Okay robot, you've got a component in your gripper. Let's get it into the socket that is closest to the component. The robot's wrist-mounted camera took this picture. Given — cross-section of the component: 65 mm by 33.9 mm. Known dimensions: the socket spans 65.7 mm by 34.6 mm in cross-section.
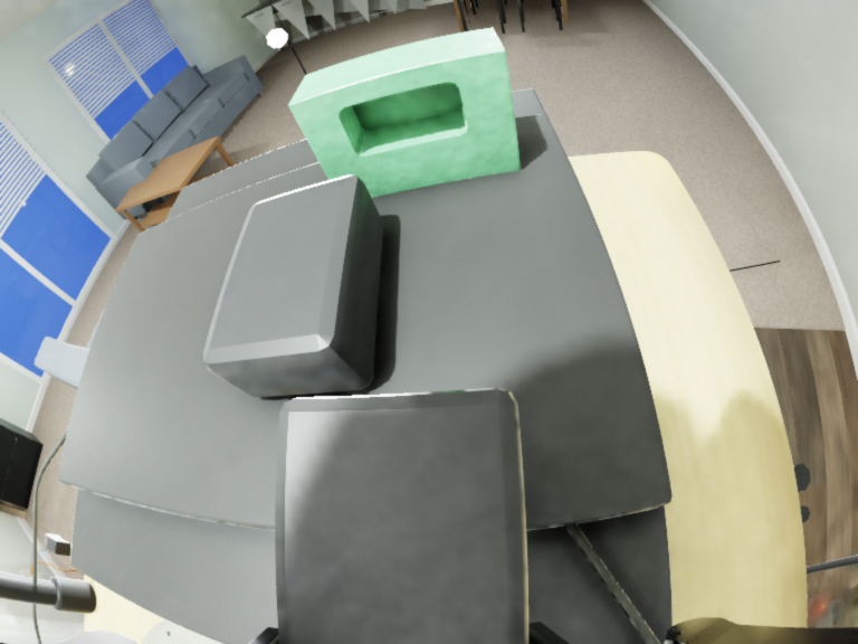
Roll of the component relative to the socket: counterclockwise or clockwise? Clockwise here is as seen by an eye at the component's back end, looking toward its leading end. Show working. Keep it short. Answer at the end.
Across its leading end, its midline runs from (304, 406) to (508, 396)
Matched to the socket, that would run from (308, 408) to (508, 394)
So it's rolled about 6° clockwise
Answer: clockwise
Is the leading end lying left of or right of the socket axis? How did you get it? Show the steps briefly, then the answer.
Leading end at (401, 403), socket at (403, 120)
Gap along the axis ≈ 153.8 mm
Pushed straight in, it lands at (410, 121)
Its miss has a component of 7.0 px right
Scale that way ≈ 1.86 px/mm
Offset = 7.0 / 1.86 = 3.8 mm
Answer: right
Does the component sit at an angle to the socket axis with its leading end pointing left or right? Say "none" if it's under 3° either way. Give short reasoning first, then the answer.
Leading end at (401, 403)
50 mm back along its center line: (403, 575)
If it were straight, that would be at (400, 578)
The difference has a component of 4.4 px right
At about 3.74 px/mm, that's 4.4 / 3.74 = 1.2 mm
Its back end leans asin(1.2 / 50) = 1° that way, so its leading end points left
Answer: none
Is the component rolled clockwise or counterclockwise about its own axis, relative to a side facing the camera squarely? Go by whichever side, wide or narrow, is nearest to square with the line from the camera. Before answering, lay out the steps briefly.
Across its leading end, its midline runs from (304, 406) to (508, 396)
Square to the camera, that would run from (297, 401) to (504, 401)
So it's rolled about 12° counterclockwise
Answer: counterclockwise
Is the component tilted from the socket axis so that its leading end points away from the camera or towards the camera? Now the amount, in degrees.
towards, 6°
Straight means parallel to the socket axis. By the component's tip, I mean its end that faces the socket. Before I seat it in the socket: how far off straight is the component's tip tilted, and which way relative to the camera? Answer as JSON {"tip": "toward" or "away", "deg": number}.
{"tip": "toward", "deg": 6}
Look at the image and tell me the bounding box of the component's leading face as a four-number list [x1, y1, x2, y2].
[281, 382, 511, 416]
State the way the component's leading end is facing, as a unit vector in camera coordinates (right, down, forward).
[-0.03, -0.91, 0.41]
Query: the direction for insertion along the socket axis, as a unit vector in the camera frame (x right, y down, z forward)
[-0.01, -0.86, 0.52]
